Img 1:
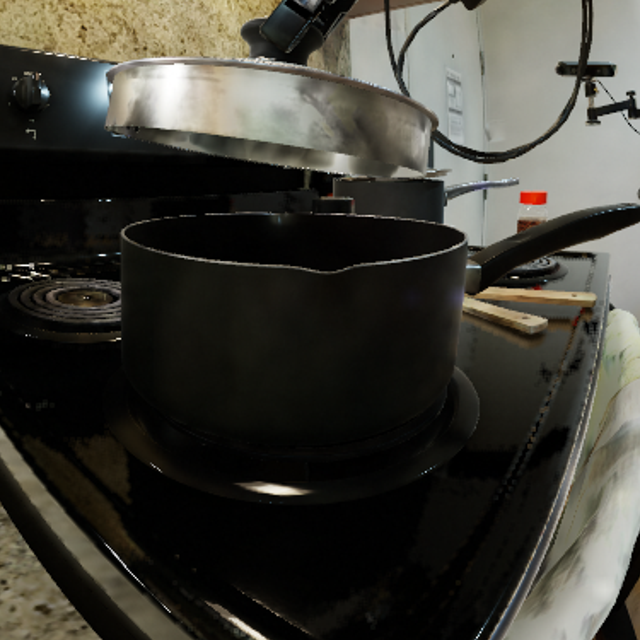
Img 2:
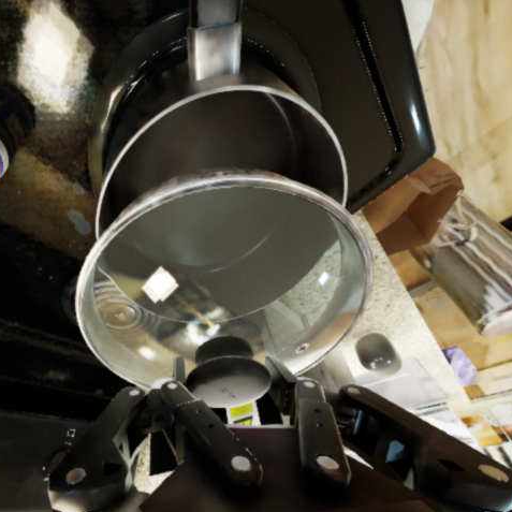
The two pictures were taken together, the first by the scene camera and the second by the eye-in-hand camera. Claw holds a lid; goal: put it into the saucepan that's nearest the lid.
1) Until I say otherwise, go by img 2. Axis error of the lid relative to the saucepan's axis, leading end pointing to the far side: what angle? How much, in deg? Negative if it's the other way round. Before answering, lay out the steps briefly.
If it were straight, the lid would be seen about 50° from end-on
It's seen about 41° from end-on
Its tail end leans 50 - 41 = 9° to the near side, so its leading end points to the far side
Answer: 9

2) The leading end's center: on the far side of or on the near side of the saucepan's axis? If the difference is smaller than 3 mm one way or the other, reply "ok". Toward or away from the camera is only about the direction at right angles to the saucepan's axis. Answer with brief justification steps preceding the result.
Img 2: leading end at (213, 305), saucepan at (216, 250)
Img 1: leading end at (264, 156), saucepan at (295, 232)
Let g be the gap along the axis, d the offset away from img 2's camera, and s the offset to the right in img 2
s ≈ -11.9 mm
In img 2 it looks 41.7 mm out along the axis: 0.62 g + 0.78 d + 0.03 s = 41.7
In img 1 it looks 46.1 mm out along the axis: 0.99 g - 0.04 d - 0.14 s = 46.1
Solving: g = 45.6 mm, d = 17.7 mm
Answer: far side

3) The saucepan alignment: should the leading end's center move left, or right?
right
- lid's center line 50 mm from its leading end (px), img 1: (276, 78)
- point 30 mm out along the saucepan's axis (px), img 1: (297, 183)
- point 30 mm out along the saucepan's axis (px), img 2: (221, 273)
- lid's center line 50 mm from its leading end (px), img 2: (220, 351)
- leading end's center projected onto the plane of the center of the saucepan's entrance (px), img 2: (206, 268)
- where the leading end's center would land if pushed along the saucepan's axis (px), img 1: (263, 230)
